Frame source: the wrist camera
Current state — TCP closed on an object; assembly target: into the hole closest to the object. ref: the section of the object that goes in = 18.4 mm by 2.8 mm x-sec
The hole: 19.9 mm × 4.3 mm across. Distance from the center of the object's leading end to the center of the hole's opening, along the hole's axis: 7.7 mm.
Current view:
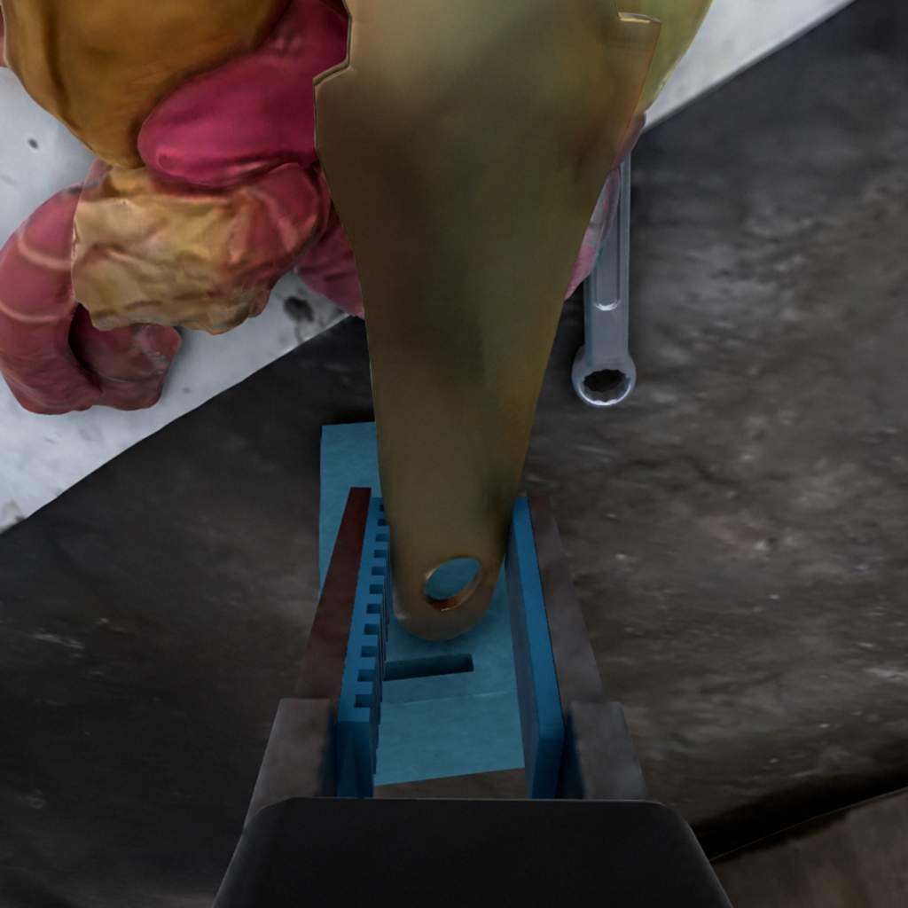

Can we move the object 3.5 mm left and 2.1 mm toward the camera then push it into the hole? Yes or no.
Yes. It's already straight, so go ahead.
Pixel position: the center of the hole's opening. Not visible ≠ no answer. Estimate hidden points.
(423, 667)
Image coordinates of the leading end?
(440, 635)
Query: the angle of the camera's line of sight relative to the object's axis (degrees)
34 degrees
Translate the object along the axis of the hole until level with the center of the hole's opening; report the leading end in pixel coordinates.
(440, 657)
